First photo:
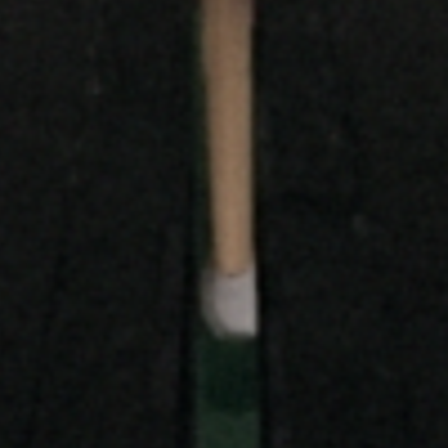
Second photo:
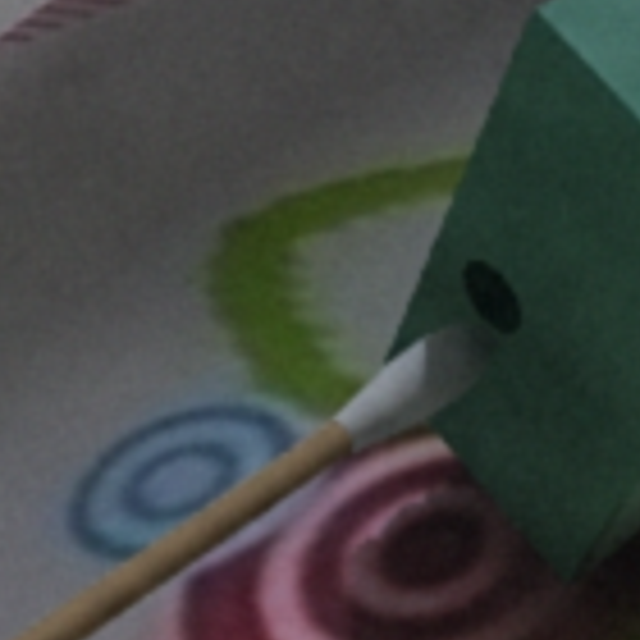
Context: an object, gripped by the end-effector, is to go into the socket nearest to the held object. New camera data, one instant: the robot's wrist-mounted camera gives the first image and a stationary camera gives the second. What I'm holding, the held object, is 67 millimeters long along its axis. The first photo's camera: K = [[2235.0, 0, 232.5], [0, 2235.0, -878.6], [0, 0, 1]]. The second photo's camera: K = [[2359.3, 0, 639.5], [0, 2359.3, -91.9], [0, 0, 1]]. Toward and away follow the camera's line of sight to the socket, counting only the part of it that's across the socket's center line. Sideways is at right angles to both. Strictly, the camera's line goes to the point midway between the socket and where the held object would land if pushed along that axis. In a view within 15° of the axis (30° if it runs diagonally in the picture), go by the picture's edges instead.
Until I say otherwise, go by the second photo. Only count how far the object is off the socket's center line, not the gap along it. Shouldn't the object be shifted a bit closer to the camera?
Yes

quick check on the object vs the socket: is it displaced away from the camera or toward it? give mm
away from the camera, 1.6 mm

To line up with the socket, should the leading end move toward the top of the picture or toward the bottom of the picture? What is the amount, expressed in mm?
up, 1.8 mm

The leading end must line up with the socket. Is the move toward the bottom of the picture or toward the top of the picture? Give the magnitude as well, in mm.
up, 1.8 mm

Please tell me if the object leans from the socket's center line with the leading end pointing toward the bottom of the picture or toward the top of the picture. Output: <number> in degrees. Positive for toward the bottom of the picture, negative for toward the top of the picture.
0.2

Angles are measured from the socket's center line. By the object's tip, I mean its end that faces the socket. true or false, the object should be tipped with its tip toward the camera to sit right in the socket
true

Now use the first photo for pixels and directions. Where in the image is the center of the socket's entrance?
(234, 367)

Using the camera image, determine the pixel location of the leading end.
(235, 318)

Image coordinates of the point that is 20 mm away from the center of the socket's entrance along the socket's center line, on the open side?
(237, 251)

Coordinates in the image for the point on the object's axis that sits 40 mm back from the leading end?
(227, 64)

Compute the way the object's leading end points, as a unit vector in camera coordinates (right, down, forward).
[0.01, 0.69, 0.73]

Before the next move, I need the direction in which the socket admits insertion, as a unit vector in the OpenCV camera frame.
[-0.01, 0.70, 0.71]

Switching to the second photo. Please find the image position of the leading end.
(488, 334)

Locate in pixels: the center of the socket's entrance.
(491, 296)

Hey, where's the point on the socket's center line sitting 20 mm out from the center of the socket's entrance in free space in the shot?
(233, 475)

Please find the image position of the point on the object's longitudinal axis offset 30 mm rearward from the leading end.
(87, 613)

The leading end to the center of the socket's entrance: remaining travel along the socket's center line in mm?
0.7 mm

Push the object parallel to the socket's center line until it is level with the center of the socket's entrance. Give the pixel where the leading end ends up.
(497, 328)

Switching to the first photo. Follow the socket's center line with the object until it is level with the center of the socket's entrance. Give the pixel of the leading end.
(235, 322)

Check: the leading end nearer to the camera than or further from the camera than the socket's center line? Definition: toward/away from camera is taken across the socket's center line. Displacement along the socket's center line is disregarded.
further

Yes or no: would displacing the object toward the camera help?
Yes
